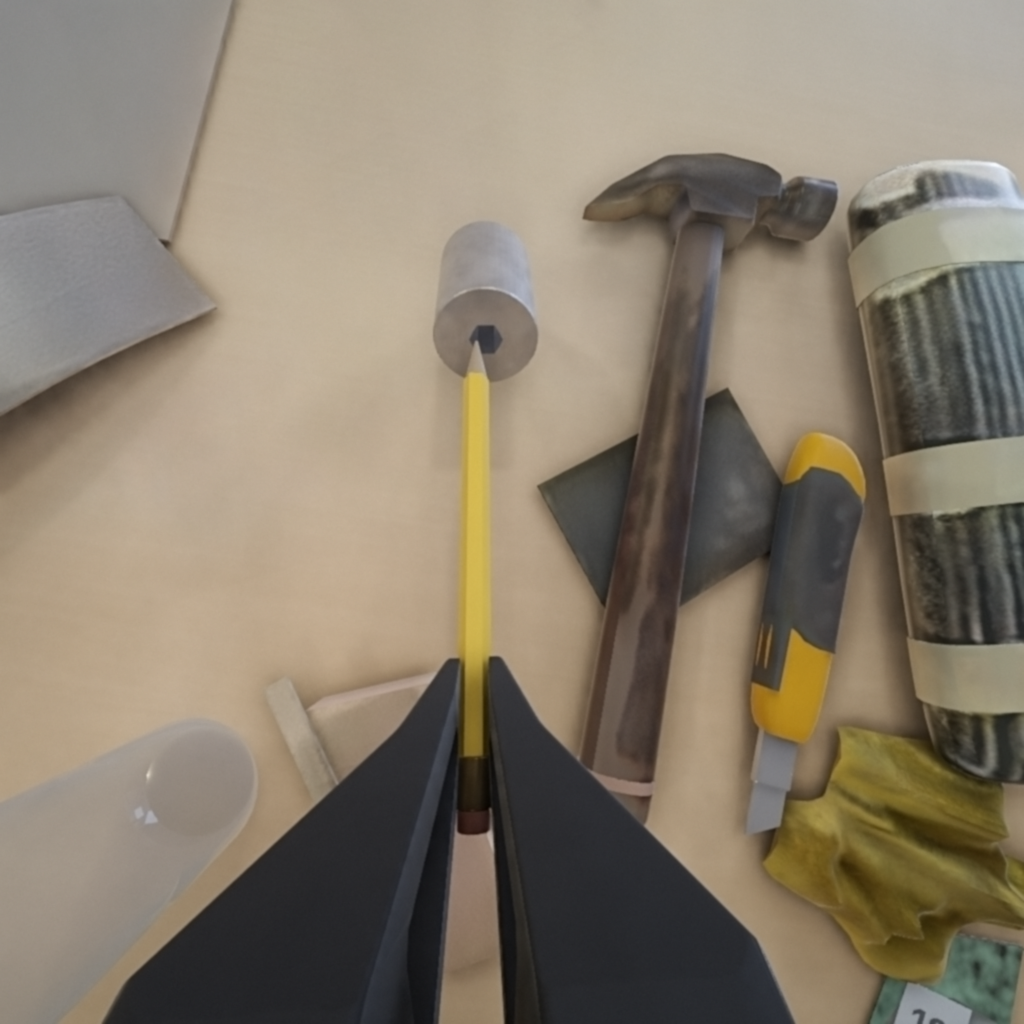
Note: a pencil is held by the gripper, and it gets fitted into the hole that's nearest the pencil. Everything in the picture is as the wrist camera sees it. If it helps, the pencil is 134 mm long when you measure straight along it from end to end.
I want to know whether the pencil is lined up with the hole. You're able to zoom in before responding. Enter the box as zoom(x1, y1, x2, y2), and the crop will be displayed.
zoom(410, 260, 600, 450)
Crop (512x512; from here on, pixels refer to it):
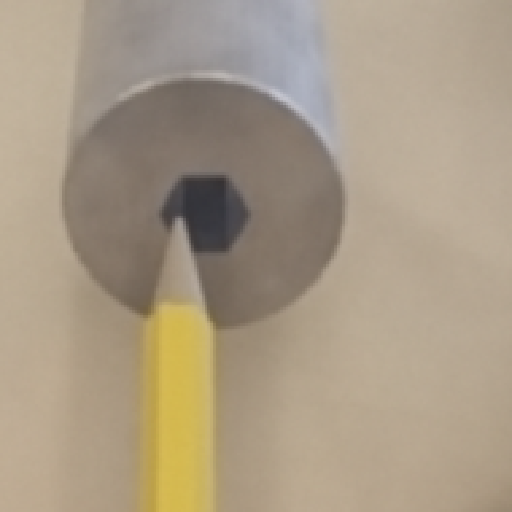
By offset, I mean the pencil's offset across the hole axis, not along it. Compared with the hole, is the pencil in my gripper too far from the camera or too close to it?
It's too close to the camera.
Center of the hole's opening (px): (204, 215)
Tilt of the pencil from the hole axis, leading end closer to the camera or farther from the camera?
Closer
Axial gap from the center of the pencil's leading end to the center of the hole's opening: 12.2 mm
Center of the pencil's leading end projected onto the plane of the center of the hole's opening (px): (179, 165)
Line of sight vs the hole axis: 32°
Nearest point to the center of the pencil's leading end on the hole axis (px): (205, 270)
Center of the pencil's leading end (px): (179, 219)
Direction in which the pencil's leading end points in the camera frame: [-0.03, -0.91, 0.41]
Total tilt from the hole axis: 13°
